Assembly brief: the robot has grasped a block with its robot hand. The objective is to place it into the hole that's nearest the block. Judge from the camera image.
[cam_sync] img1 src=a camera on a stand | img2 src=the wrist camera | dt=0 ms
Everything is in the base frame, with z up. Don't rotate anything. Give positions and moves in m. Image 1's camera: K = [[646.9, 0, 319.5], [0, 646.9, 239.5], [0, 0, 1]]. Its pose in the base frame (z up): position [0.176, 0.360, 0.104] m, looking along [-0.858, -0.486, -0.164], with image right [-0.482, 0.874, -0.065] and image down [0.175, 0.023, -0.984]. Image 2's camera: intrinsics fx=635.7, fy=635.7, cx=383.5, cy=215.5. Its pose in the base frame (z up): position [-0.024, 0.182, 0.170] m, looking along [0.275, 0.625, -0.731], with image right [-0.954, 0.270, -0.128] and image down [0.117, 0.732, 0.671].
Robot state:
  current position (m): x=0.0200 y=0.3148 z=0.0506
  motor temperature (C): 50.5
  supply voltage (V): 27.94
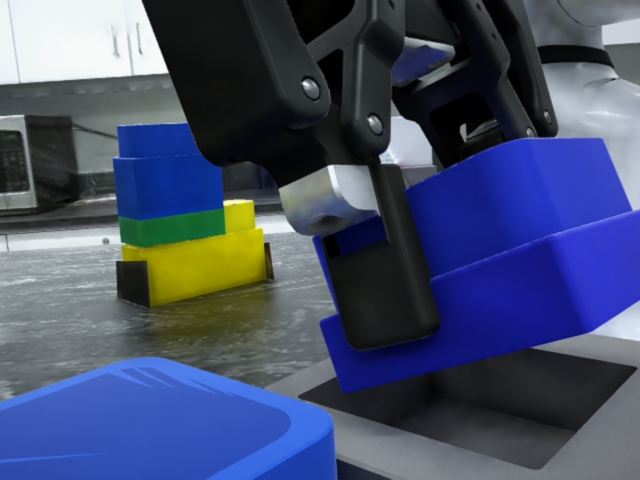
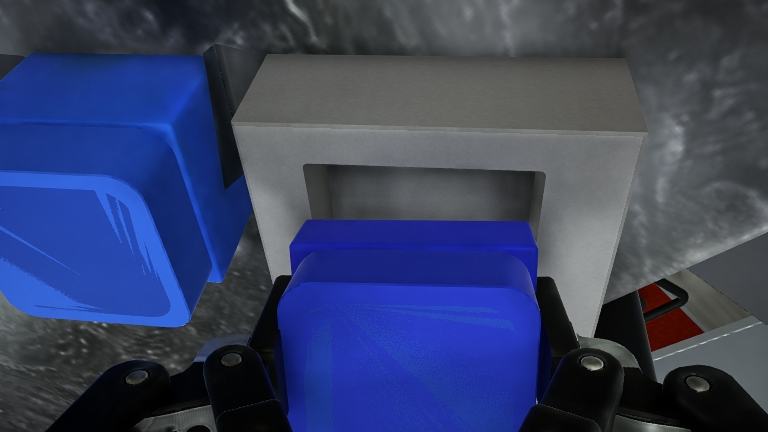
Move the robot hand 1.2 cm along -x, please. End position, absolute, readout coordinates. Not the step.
x=0.0080 y=0.3148 z=0.0506

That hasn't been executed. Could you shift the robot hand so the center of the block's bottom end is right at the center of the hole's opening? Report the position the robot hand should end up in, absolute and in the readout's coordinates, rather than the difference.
x=0.0163 y=0.3026 z=0.0351
